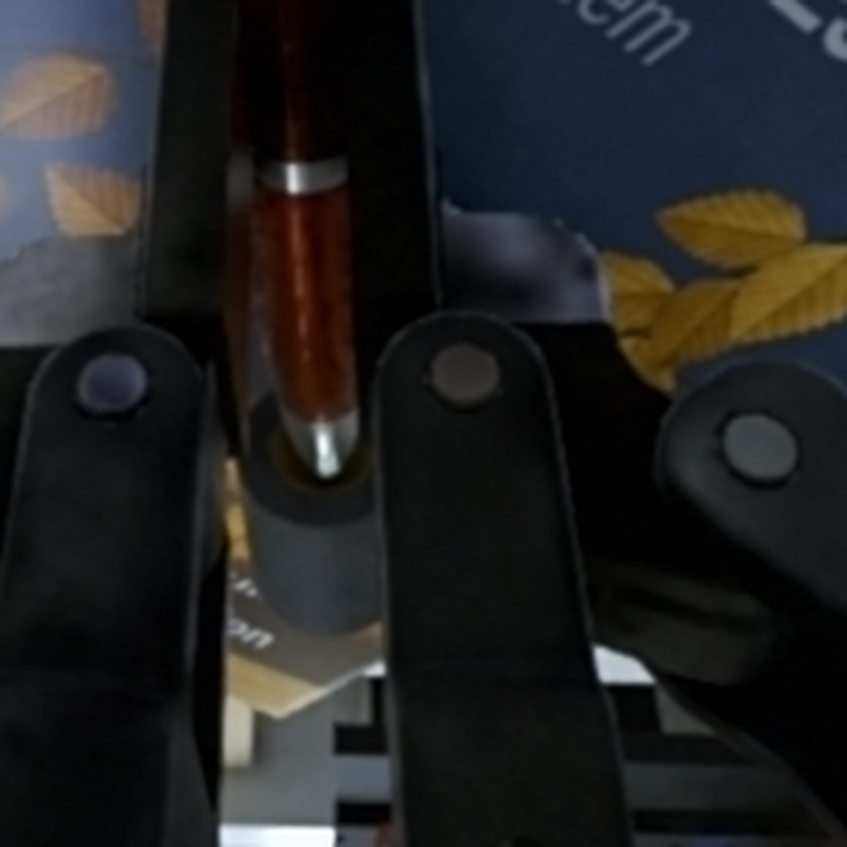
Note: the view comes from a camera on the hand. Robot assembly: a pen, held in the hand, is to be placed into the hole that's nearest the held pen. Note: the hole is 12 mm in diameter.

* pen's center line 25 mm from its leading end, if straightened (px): x=315, y=328
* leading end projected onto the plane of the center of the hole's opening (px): x=326, y=476
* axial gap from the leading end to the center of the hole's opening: 2.9 mm
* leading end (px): x=325, y=462
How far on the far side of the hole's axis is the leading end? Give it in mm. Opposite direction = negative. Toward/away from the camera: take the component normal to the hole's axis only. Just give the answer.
-4.1
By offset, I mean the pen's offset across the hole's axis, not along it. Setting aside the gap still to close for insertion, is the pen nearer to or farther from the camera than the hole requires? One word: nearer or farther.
nearer
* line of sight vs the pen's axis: 33°
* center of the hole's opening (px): x=323, y=446
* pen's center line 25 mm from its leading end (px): x=315, y=329
